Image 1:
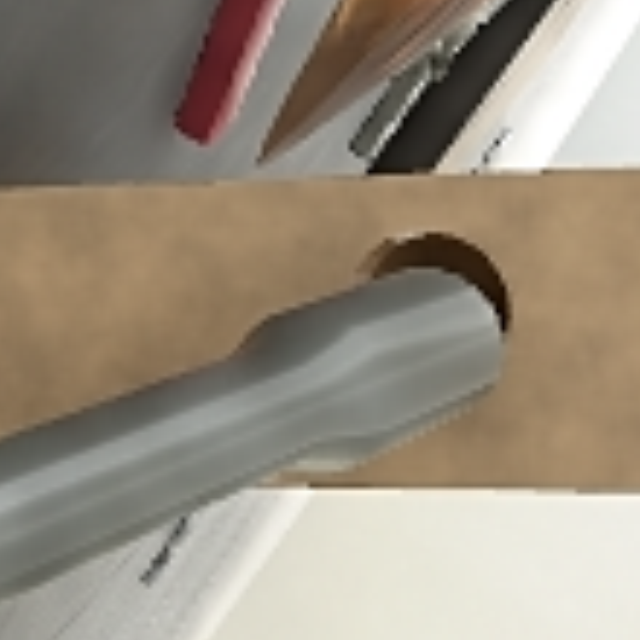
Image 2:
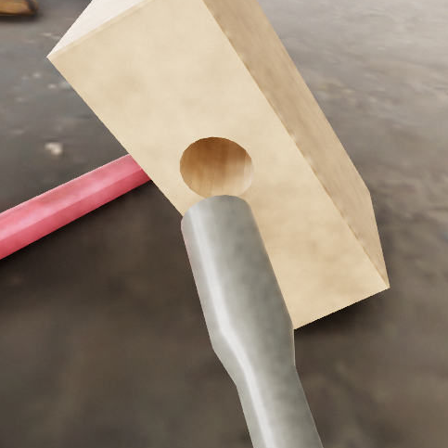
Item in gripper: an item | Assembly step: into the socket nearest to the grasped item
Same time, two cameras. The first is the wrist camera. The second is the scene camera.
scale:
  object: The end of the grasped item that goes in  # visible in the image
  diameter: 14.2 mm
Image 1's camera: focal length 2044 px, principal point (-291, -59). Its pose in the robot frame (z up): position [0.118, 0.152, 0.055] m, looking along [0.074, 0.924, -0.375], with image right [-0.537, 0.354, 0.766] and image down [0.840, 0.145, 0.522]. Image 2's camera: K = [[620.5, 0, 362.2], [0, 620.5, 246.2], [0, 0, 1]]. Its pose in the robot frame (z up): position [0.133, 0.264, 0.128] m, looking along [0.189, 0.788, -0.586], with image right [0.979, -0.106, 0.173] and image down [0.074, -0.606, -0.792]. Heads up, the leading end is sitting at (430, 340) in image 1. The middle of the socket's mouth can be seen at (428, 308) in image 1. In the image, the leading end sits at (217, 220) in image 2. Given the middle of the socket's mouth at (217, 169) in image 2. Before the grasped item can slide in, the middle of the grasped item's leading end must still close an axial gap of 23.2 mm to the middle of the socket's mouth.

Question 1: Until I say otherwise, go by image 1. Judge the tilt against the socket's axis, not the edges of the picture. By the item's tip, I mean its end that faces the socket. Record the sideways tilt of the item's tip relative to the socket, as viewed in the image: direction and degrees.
Right, 20°
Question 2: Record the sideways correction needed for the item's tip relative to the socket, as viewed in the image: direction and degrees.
Left, 20°
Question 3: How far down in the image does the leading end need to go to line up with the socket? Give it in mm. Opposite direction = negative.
-2.6
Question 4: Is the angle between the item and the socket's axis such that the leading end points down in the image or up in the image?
up
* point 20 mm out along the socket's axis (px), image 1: (422, 312)
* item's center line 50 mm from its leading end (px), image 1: (191, 439)
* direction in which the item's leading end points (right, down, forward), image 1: [0.65, -0.01, 0.76]
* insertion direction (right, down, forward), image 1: [0.35, 0.15, 0.92]
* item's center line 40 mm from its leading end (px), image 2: (272, 397)
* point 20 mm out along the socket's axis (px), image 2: (209, 219)
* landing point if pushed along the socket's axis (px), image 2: (225, 162)
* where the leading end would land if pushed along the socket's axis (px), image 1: (436, 332)
